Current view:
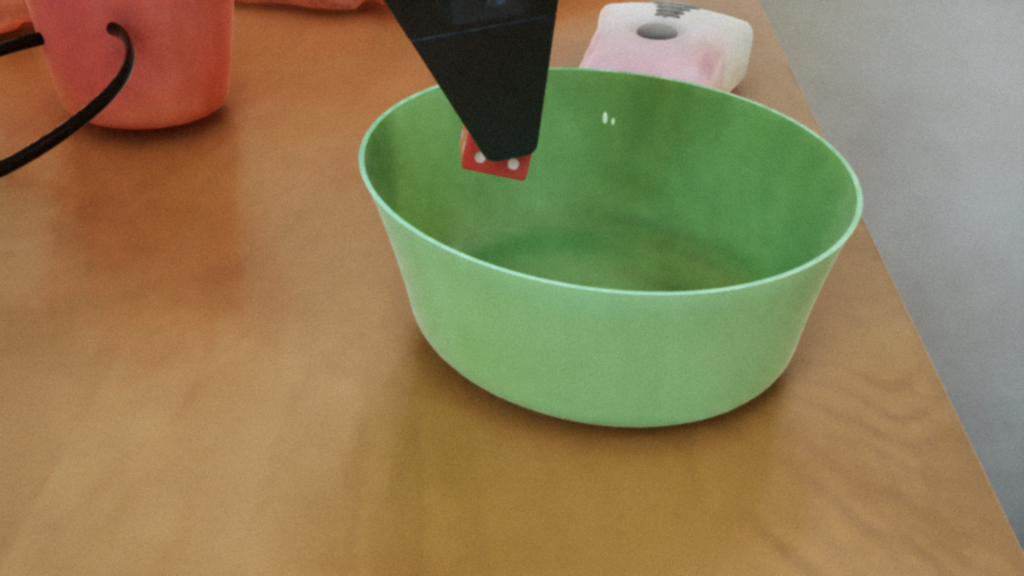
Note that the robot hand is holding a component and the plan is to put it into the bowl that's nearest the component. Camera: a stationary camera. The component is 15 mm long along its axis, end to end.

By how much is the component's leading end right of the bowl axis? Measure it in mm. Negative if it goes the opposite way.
-27.0

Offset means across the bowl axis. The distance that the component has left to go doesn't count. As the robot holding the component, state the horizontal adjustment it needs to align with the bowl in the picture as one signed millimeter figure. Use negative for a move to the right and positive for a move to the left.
-27.0 mm

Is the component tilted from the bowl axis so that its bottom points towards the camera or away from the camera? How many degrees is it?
5° towards

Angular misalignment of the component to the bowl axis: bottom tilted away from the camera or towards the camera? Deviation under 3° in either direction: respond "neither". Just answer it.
Towards

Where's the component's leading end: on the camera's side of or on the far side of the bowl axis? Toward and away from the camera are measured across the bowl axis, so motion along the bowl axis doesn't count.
Camera's side

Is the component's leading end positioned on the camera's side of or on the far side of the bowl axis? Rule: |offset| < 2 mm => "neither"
Camera's side

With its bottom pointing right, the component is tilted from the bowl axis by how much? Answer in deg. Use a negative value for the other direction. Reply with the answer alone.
-10

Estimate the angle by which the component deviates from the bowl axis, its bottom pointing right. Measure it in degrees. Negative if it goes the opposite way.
-10
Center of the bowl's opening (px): (608, 161)
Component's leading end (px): (491, 162)
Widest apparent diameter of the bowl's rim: 494 px
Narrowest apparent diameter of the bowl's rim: 215 px
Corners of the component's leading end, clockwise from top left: (458, 143), (519, 156), (525, 182), (460, 169)
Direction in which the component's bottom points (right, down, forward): [-0.24, 0.86, 0.46]
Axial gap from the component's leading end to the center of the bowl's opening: 7.7 mm
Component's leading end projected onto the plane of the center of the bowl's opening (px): (489, 193)
